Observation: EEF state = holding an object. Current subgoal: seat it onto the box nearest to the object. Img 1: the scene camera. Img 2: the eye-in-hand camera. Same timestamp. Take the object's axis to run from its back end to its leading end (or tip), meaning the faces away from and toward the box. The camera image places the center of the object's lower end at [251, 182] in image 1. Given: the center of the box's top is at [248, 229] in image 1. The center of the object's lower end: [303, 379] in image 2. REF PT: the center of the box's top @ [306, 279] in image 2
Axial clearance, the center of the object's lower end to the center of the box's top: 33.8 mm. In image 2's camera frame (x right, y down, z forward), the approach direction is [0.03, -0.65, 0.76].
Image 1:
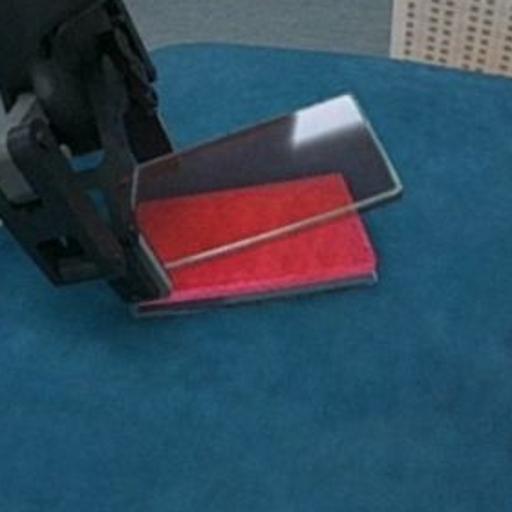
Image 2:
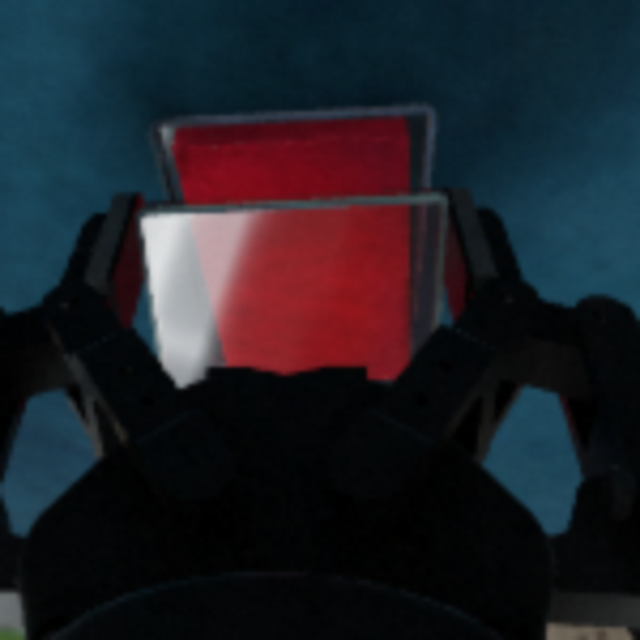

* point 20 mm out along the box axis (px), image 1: [246, 203]
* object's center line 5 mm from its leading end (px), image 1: [247, 175]
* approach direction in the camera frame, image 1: [0.16, 0.73, 0.66]
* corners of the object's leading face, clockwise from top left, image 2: [138, 199], [444, 186], [436, 525], [192, 529]
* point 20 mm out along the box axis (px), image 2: [306, 332]
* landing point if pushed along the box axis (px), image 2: [305, 286]
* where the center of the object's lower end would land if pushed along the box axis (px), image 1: [255, 230]
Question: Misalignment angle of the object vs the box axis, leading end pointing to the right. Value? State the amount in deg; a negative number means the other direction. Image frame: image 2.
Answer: -0.4
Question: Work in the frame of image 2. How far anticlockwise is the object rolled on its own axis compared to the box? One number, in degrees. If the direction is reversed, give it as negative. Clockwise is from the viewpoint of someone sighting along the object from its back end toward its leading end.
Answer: -1.3
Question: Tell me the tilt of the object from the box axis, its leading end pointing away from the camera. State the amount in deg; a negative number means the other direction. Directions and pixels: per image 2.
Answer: 16.1
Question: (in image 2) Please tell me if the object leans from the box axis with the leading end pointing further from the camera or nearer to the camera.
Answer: further
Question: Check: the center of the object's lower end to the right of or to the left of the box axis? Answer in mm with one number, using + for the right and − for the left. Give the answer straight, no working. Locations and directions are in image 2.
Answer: -1
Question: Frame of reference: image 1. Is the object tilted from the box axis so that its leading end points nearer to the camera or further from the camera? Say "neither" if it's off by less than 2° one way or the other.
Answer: neither
